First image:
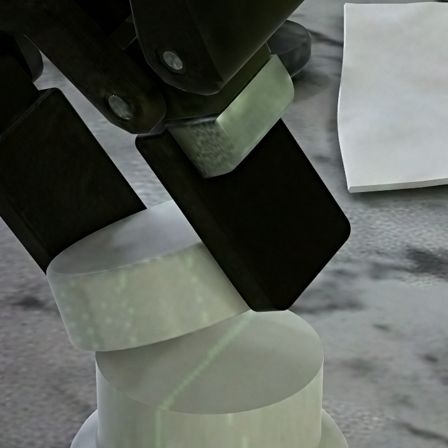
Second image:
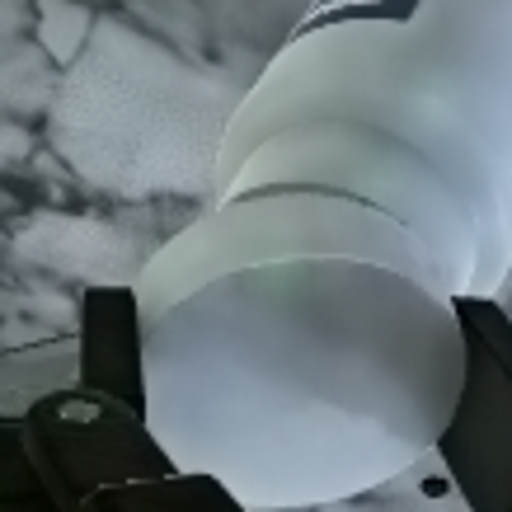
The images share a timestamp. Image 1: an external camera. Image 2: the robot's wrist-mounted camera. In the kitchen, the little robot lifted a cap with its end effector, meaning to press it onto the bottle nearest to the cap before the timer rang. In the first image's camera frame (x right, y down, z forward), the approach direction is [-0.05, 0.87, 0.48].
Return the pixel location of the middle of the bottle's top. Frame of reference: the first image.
[210, 349]

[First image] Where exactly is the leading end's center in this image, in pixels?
[200, 295]

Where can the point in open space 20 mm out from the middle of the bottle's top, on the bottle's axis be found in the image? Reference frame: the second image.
[279, 381]

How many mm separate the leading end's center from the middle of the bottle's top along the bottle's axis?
13.5 mm

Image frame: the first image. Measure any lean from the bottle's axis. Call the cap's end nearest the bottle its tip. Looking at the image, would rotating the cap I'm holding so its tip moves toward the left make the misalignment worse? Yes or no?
No

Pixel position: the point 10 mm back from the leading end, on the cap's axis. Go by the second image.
[295, 378]

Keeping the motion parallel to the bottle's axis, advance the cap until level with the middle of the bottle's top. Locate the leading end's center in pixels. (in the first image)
[200, 361]

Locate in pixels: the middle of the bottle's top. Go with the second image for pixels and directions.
[321, 295]

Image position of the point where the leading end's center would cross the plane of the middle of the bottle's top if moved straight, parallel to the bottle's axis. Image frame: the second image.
[315, 273]

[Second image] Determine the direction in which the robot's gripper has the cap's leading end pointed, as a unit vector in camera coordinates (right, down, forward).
[0.00, -0.72, 0.69]

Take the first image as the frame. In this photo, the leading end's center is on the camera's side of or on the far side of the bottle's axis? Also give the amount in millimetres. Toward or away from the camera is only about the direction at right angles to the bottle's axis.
Camera's side, 3.7 mm

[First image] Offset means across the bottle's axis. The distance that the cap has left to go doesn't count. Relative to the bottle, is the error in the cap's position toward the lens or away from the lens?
Toward the lens

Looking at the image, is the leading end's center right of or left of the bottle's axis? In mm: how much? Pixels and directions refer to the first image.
Left, 1.8 mm

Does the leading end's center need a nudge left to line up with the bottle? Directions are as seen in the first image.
No

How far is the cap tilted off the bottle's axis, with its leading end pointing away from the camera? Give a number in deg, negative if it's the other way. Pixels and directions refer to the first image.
-17

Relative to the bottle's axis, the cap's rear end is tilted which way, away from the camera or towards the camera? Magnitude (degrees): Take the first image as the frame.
Away, 17°

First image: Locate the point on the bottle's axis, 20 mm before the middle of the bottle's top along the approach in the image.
[210, 252]

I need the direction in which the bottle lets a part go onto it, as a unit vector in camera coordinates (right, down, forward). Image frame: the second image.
[0.42, -0.68, 0.60]

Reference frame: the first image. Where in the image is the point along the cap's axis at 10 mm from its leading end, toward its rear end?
[180, 242]

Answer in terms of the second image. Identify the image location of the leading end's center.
[287, 329]
